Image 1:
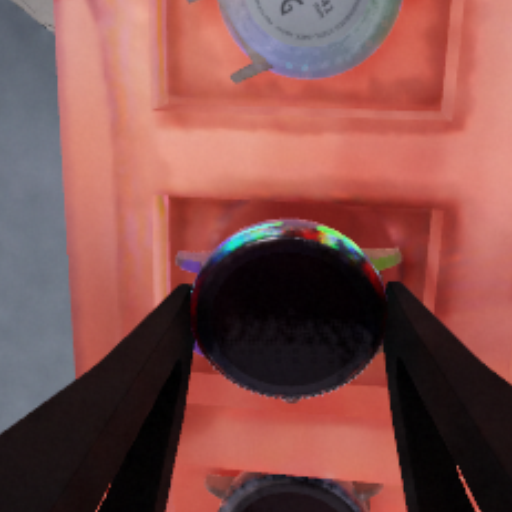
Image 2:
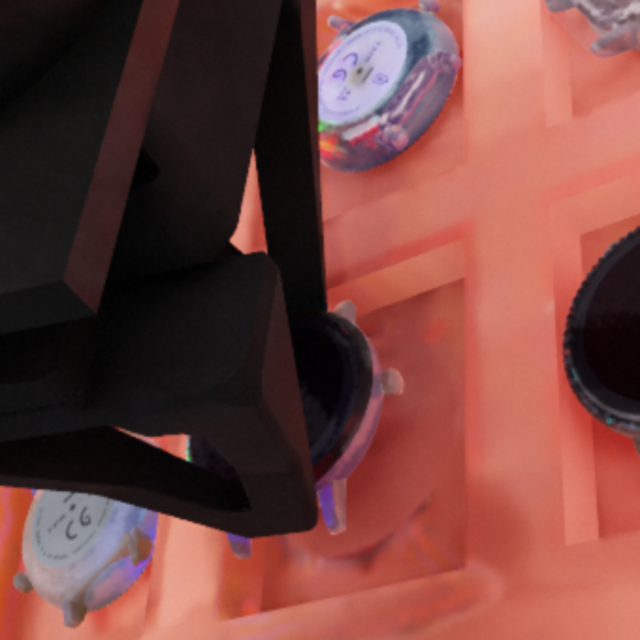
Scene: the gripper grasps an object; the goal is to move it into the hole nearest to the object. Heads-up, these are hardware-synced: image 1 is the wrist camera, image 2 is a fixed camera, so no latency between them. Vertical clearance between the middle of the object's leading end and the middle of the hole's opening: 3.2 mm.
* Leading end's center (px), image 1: (289, 291)
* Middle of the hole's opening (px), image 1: (290, 311)
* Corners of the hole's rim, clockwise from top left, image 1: (149, 193), (444, 208), (425, 425), (156, 400)
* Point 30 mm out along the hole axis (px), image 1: (275, 402)
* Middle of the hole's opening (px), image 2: (344, 427)
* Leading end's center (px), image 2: (305, 430)
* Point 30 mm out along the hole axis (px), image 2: (237, 361)
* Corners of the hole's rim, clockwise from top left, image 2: (250, 319), (467, 234), (467, 569), (217, 627)
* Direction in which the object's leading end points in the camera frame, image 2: [0.52, 0.50, 0.69]
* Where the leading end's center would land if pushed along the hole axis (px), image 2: (315, 437)
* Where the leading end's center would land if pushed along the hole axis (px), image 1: (290, 284)

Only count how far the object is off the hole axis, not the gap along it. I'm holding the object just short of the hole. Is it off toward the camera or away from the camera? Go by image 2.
It's off away from the camera.

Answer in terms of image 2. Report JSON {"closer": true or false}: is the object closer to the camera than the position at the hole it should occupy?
{"closer": false}

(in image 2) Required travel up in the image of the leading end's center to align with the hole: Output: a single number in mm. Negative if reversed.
4.4

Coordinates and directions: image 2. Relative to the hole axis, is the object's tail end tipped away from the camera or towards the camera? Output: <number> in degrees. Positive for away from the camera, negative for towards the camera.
-1

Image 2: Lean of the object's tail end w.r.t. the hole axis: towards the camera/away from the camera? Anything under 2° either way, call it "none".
none

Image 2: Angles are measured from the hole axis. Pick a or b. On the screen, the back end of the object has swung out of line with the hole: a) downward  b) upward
b
